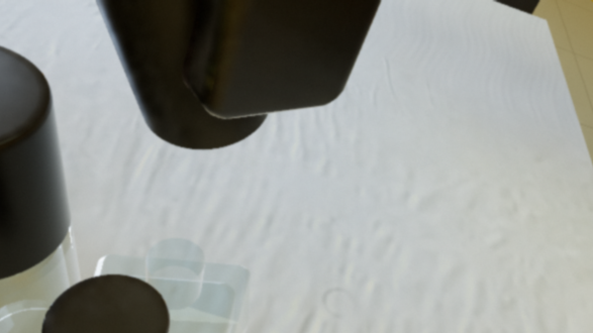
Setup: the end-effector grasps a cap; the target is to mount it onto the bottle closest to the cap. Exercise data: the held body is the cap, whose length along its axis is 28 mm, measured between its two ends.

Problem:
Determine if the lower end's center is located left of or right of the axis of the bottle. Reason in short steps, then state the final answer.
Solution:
Lower end at [207, 100], bottle at [176, 260]
Gap along the axis ≈ 49.0 mm
Pushed straight on, it lands at [188, 275]
Its miss has a component of 14.0 px right
Scale that way ≈ 4.79 px/mm
Offset = 14.0 / 4.79 = 2.9 mm
So: Right
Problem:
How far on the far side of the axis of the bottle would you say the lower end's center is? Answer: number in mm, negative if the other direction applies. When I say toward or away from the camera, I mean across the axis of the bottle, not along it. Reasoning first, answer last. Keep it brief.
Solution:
Lower end at [207, 100], bottle at [176, 260]
Gap along the axis ≈ 49.0 mm
Pushed straight on, it lands at [188, 275]
Its miss has a component of 14.4 px towards the camera
Scale that way ≈ 3.76 px/mm
Offset = 14.4 / 3.76 = 3.8 mm
So: -3.8
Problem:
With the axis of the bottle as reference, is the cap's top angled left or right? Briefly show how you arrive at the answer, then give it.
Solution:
Lower end at [207, 100]
10 mm back along its center line: [194, 49]
If it were straight, that would be at [213, 44]
The difference has a component of 18.1 px left
At about 7.67 px/mm, that's 18.1 / 7.67 = 2.4 mm
Its top leans asin(2.4 / 10) = 14° that way, so its lower end points right
So: Left
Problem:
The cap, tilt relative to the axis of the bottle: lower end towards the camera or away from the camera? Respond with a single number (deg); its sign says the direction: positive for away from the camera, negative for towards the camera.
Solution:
+8
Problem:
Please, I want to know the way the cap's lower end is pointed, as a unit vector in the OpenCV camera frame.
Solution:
[-0.10, 0.52, 0.85]
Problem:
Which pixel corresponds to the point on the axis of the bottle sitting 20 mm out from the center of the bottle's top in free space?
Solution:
[180, 202]
